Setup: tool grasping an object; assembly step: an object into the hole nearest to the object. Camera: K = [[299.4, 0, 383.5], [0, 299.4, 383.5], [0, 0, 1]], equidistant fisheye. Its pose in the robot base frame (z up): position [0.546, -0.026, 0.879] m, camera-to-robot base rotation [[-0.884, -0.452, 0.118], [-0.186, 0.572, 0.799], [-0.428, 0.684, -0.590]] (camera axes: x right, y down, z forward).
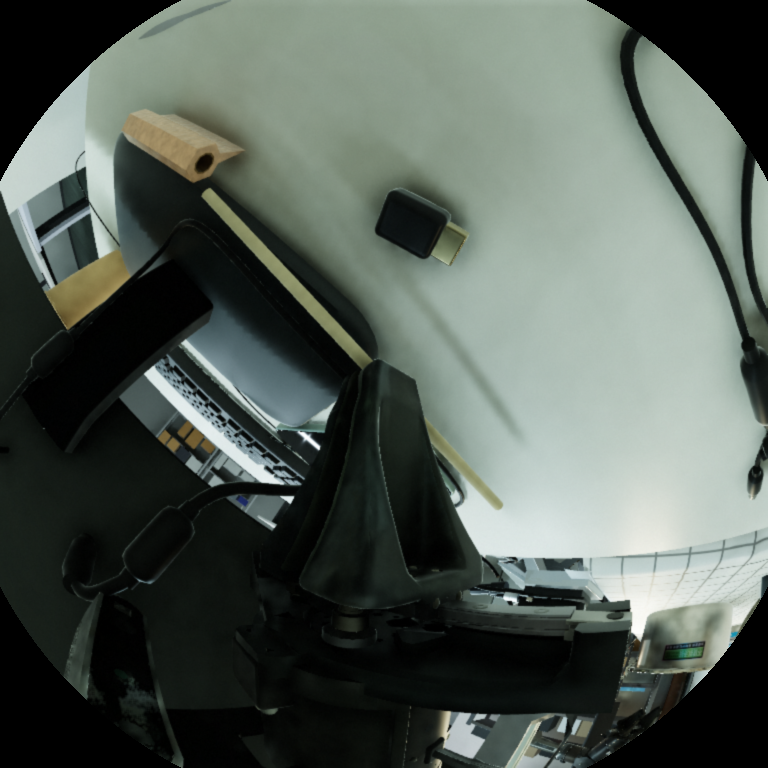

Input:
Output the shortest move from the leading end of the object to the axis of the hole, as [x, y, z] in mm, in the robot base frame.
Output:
[-1.9, -5.3, -6.2]

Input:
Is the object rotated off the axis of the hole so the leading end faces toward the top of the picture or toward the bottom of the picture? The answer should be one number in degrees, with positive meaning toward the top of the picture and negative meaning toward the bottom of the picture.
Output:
+10

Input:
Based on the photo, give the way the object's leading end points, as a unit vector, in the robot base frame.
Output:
[0.84, -0.55, 0.01]

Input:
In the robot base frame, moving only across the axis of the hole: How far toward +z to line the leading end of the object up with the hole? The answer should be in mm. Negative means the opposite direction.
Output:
-6.2

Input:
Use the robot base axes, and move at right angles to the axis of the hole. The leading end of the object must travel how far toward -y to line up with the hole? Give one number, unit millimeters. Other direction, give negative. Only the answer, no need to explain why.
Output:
+5.3

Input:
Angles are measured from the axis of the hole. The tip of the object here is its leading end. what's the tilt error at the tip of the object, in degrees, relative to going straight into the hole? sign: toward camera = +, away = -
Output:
+10°

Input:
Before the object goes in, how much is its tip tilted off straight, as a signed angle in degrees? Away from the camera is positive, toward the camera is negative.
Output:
-10°

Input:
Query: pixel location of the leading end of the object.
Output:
(206, 192)

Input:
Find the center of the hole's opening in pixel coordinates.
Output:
(204, 163)

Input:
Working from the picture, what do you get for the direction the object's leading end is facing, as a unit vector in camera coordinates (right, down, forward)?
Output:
[-0.64, -0.69, -0.34]

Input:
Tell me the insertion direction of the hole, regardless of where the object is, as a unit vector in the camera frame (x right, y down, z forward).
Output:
[-0.77, -0.62, -0.16]

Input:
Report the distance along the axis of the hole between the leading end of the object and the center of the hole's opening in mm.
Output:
11.4 mm

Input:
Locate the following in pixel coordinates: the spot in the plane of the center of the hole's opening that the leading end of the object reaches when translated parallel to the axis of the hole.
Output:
(189, 181)
